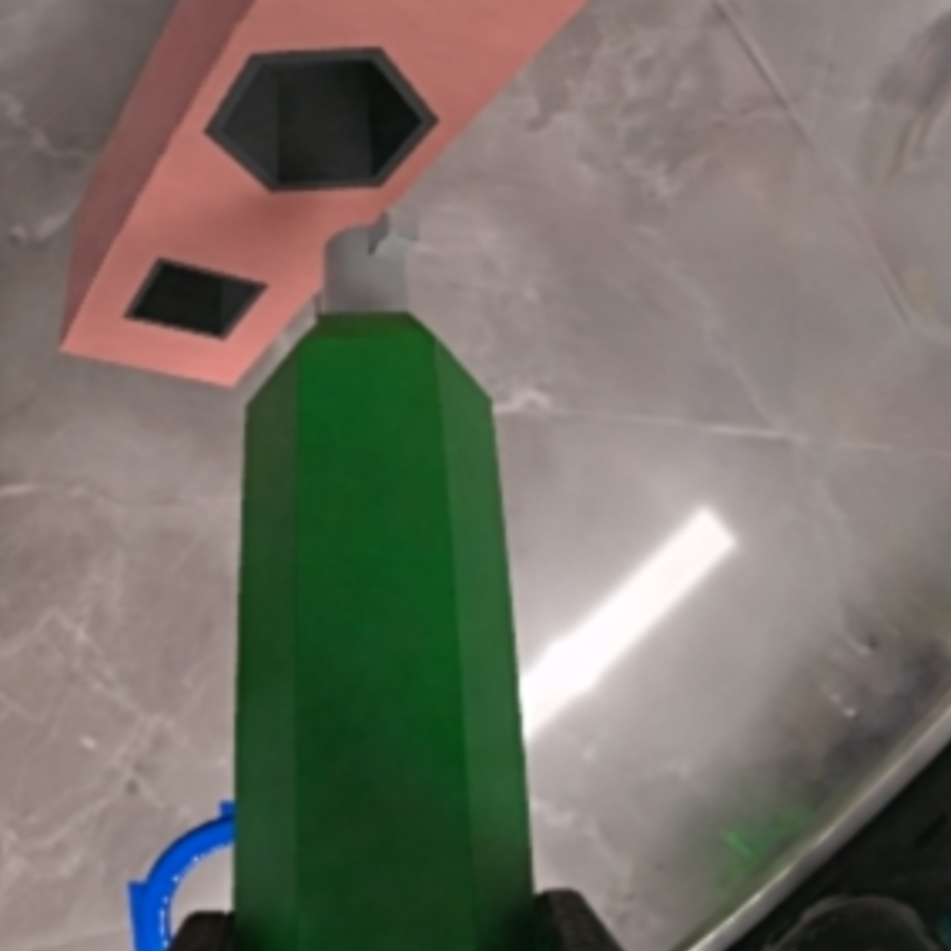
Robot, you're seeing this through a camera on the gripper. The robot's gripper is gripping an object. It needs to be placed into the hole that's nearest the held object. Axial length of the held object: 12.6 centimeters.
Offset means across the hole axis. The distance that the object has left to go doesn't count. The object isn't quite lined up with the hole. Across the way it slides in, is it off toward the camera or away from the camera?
away

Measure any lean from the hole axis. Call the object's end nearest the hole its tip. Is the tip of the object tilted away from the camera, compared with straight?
Yes

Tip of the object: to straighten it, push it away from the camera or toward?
Toward

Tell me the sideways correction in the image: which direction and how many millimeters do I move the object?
Left, 5.6 mm
